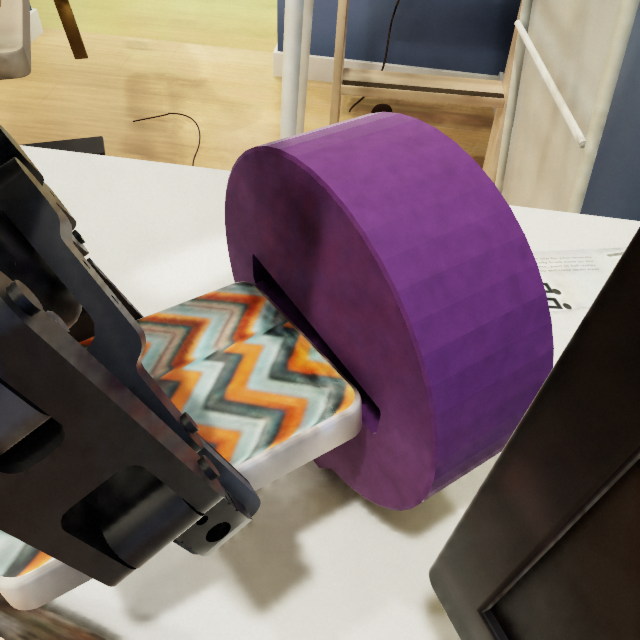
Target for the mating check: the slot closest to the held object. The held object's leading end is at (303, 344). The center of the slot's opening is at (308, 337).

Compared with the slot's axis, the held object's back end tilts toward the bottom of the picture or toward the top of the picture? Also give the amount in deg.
0°

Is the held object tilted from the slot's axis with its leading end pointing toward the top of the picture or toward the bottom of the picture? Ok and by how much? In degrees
0°

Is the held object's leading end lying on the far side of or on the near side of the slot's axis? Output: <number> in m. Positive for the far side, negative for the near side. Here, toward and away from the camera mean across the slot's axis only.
0.0009

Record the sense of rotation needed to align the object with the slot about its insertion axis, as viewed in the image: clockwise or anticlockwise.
clockwise

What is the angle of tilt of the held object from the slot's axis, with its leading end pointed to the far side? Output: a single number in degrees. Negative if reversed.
-1
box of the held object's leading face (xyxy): [252, 278, 366, 426]
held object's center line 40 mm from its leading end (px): (196, 392)
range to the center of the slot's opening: 20.1 cm
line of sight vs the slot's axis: 69°
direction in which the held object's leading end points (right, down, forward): [0.85, -0.37, 0.38]
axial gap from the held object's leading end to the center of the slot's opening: 0.0025 m
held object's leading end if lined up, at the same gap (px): (302, 339)
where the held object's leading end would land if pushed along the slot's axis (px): (309, 341)
